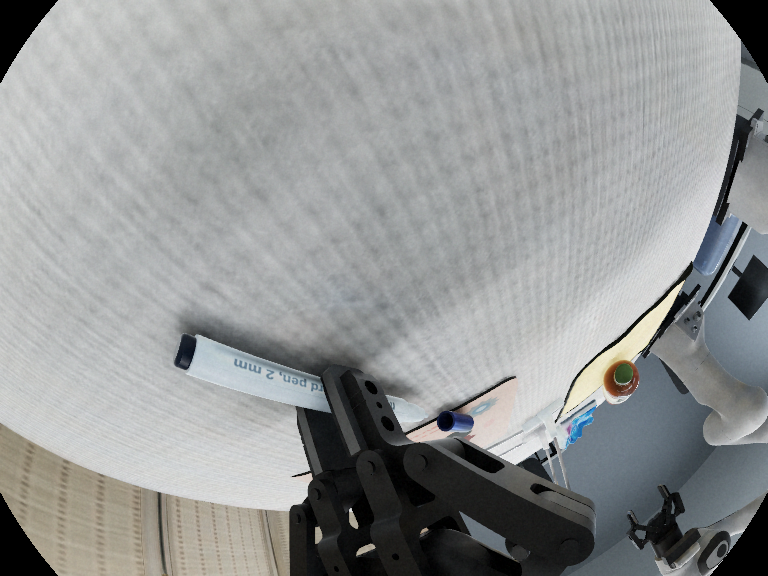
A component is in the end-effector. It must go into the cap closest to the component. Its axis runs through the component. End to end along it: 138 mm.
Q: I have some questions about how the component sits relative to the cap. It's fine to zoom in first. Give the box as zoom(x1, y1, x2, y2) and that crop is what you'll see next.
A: zoom(370, 360, 490, 480)
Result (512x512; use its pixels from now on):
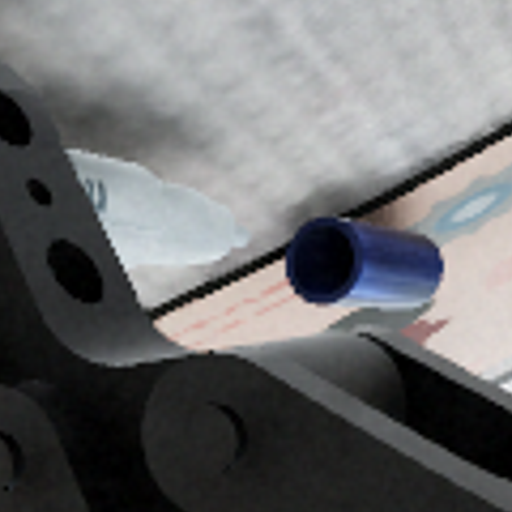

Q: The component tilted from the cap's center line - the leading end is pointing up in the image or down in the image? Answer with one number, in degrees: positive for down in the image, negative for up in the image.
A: 0

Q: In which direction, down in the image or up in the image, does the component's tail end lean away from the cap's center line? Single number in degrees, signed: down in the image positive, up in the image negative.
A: 0

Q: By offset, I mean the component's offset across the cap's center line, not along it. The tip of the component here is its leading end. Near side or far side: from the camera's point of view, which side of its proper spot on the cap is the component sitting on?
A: Near side
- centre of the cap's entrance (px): [322, 260]
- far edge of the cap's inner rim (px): [292, 256]
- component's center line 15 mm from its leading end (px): [177, 226]
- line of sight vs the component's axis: 34°
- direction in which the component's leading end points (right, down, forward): [0.66, 0.41, 0.63]
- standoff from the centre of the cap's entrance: 32 mm
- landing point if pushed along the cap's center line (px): [354, 252]
